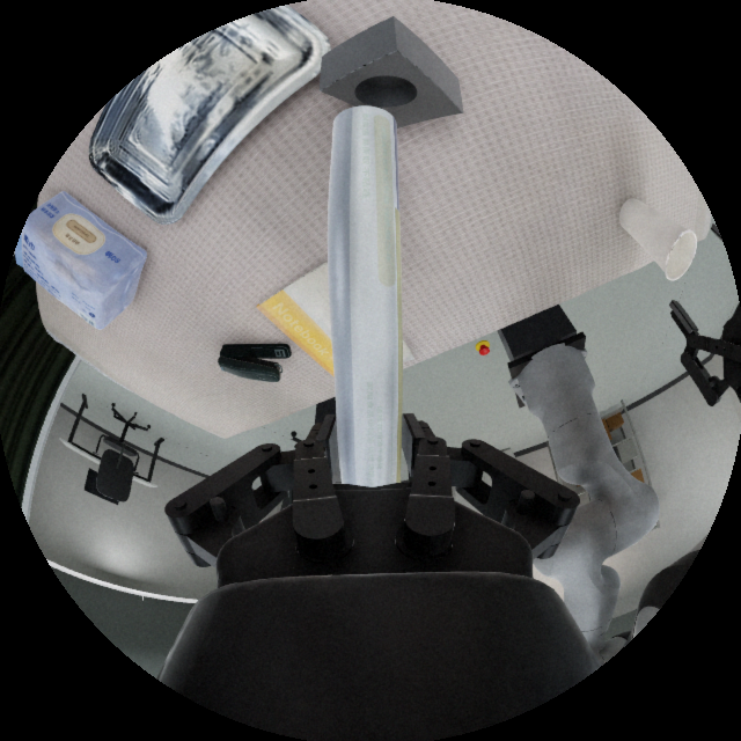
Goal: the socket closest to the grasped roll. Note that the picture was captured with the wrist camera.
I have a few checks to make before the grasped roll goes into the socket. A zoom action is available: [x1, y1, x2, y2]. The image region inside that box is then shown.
[150, 0, 500, 350]
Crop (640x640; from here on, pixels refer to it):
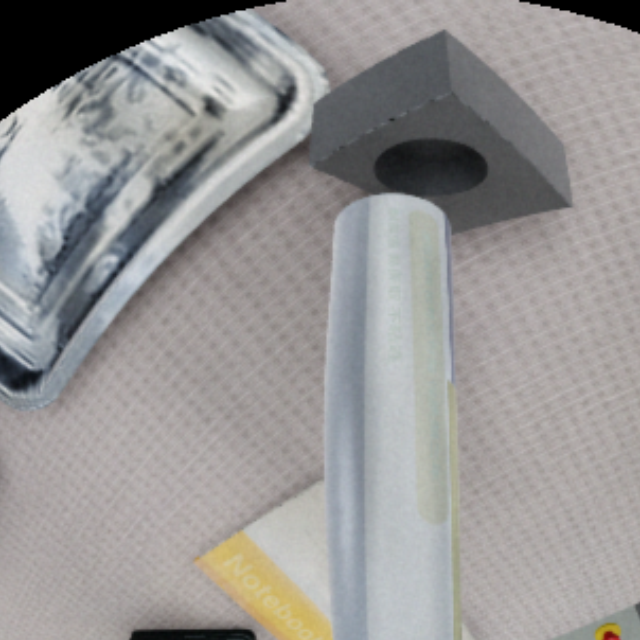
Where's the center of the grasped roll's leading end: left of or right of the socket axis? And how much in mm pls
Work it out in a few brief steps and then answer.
Leading end at (391, 226), socket at (431, 169)
Gap along the axis ≈ 28.0 mm
Pushed straight in, it lands at (391, 169)
Its miss has a component of 40.1 px left
Scale that way ≈ 2.88 px/mm
Offset = 40.1 / 2.88 = 13.9 mm
=> left, 13.9 mm
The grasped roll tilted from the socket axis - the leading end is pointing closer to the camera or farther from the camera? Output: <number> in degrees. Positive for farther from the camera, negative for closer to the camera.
12
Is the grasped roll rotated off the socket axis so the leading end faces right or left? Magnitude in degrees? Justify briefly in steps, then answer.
Leading end at (391, 226)
50 mm back along its center line: (393, 338)
If it were straight, that would be at (393, 350)
The difference has a component of 1.8 px right
At about 3.22 px/mm, that's 1.8 / 3.22 = 0.6 mm
Its rear end leans asin(0.6 / 50) = 1° that way, so its leading end points left
=> left, 1°
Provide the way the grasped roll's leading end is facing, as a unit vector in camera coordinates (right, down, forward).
[-0.02, -0.98, -0.19]
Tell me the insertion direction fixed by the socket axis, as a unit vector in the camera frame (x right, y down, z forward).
[-0.01, -0.92, -0.40]
